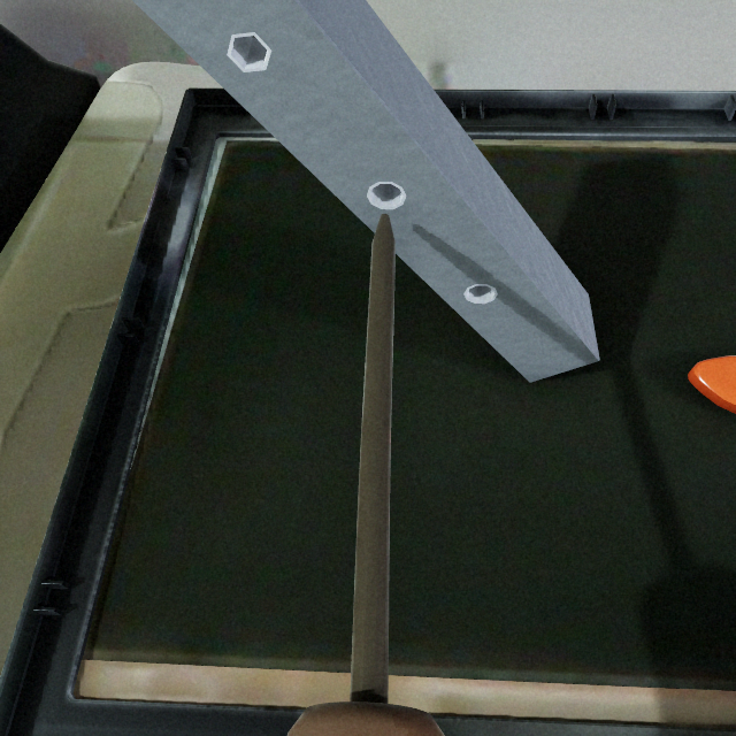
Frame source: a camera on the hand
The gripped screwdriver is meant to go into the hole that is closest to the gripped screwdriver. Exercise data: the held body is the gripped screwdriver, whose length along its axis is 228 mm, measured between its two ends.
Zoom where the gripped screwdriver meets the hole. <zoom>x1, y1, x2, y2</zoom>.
<zoom>340, 160, 480, 300</zoom>
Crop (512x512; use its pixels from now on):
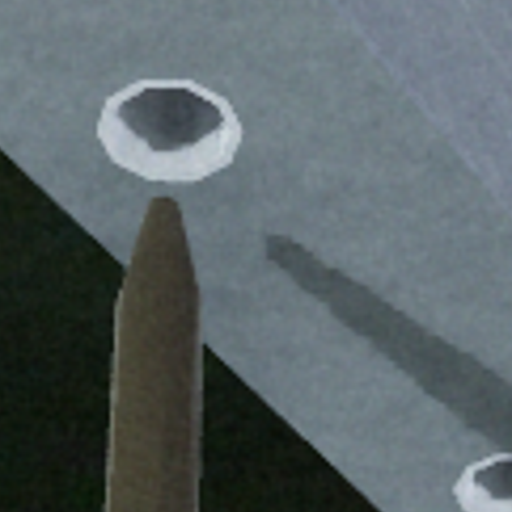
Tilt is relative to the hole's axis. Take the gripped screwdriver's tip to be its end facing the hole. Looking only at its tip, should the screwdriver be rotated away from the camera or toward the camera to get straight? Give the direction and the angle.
Toward the camera, 4.5°
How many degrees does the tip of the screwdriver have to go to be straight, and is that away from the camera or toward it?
4.5°, toward the camera
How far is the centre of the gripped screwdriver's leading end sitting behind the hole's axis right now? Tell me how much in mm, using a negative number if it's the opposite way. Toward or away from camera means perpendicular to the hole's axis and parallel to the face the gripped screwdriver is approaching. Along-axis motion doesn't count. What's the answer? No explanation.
2
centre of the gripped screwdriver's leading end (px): (163, 210)
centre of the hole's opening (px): (169, 131)
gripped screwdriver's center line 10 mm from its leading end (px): (159, 314)
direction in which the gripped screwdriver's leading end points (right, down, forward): [0.04, -0.80, 0.60]
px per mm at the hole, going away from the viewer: 11.5
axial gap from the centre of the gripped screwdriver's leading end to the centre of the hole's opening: 5 mm
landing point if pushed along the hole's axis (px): (165, 159)
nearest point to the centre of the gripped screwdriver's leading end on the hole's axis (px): (167, 182)
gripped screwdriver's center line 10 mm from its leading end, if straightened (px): (157, 323)
